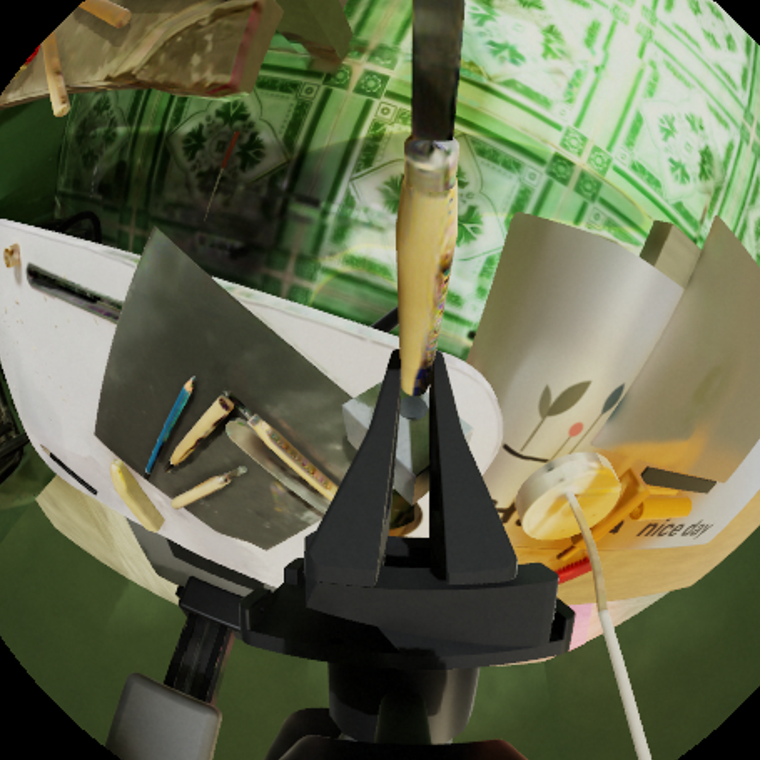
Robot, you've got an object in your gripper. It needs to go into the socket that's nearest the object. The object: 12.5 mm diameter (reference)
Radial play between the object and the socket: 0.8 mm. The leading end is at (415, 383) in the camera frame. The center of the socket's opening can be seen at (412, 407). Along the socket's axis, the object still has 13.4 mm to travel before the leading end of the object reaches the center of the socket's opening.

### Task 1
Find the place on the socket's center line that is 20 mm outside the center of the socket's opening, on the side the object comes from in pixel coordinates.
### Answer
(415, 377)

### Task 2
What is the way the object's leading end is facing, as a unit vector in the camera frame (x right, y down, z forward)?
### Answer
[0.02, 0.39, 0.92]

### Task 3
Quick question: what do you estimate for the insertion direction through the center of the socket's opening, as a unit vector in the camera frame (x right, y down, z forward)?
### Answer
[-0.02, 0.73, 0.68]

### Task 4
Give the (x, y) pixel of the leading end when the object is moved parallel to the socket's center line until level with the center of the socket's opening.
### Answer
(413, 403)

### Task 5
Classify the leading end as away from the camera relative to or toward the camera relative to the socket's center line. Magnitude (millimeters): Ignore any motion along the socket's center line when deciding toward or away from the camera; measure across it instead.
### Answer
away, 2.7 mm

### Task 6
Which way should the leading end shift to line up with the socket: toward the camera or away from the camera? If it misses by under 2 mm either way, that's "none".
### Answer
toward

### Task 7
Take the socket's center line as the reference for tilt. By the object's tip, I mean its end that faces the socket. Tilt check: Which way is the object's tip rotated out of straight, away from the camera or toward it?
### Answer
The tip is rotated 24° away from the camera.

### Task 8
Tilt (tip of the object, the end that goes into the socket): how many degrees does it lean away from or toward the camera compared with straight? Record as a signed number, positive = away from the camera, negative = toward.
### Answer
24°
